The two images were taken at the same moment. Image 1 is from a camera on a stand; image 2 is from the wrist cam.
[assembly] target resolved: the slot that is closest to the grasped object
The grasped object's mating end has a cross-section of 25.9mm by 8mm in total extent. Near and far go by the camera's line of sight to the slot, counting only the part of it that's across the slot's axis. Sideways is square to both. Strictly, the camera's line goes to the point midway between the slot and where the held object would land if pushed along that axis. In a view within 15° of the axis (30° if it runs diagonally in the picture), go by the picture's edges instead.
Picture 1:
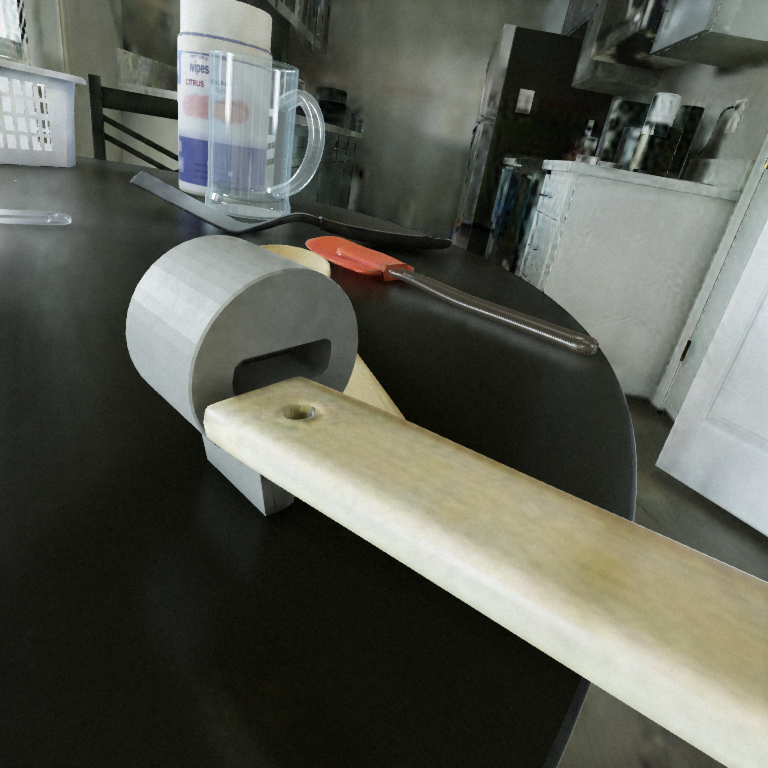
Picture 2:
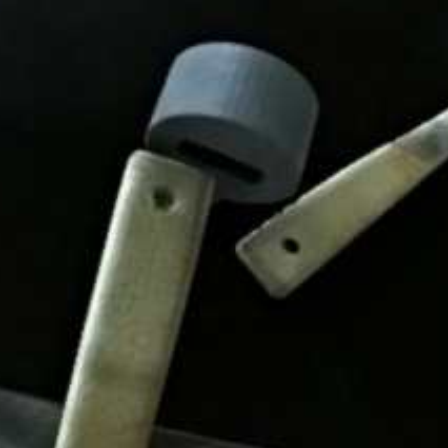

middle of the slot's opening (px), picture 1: [285, 367]
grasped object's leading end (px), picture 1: [252, 402]
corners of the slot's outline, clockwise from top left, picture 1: [231, 361], [332, 336], [329, 372], [232, 402]
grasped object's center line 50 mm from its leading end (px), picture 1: [442, 508]
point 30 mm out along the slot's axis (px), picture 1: [372, 424]
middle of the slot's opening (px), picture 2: [221, 162]
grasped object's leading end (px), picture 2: [172, 164]
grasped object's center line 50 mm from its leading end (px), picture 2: [136, 301]
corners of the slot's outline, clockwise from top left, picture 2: [181, 137], [269, 175], [258, 187], [173, 151]
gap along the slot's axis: 7 mm
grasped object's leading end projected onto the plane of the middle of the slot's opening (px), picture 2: [178, 148]
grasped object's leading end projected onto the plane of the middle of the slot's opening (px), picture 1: [235, 389]
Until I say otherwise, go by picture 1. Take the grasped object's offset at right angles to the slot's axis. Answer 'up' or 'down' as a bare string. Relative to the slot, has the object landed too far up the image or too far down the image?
down
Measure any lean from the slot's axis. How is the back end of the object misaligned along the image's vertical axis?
Tilted up
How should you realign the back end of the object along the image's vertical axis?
Tilt it down
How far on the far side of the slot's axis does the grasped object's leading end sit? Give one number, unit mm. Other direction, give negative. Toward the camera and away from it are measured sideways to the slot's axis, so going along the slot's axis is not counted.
-8
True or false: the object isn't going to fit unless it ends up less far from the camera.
False
